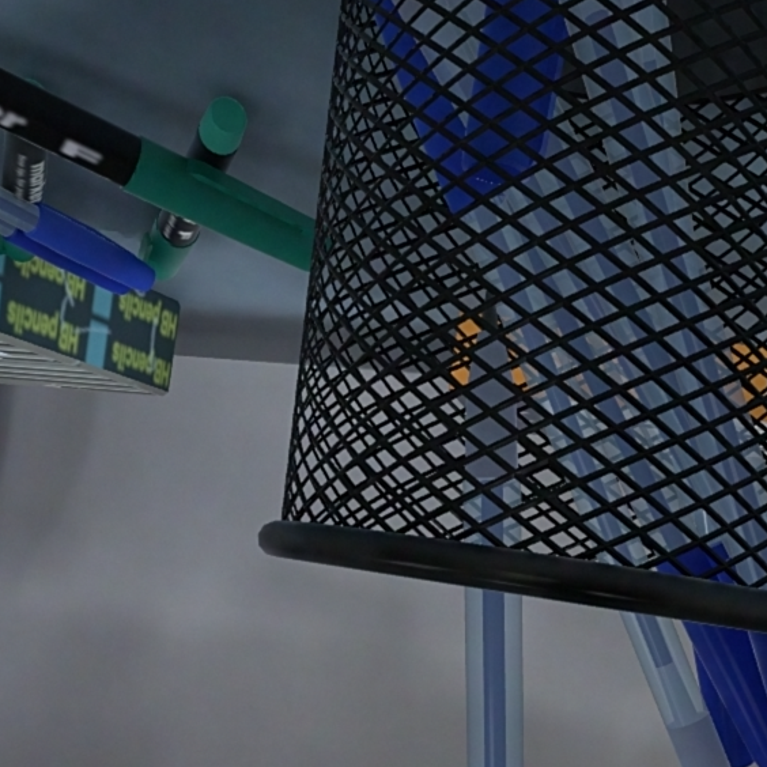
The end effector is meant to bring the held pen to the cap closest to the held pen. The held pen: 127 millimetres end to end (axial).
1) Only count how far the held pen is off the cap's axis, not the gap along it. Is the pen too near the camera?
Yes

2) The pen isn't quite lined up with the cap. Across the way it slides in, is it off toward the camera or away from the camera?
toward

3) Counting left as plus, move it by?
1 mm

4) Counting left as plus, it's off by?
-1 mm

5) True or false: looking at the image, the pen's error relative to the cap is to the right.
True

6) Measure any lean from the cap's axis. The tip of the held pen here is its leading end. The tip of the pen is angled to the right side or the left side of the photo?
It is angled to the left side.

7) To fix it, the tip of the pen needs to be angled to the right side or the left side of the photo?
It needs to be angled to the right side.

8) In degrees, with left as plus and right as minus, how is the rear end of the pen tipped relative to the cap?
-10°
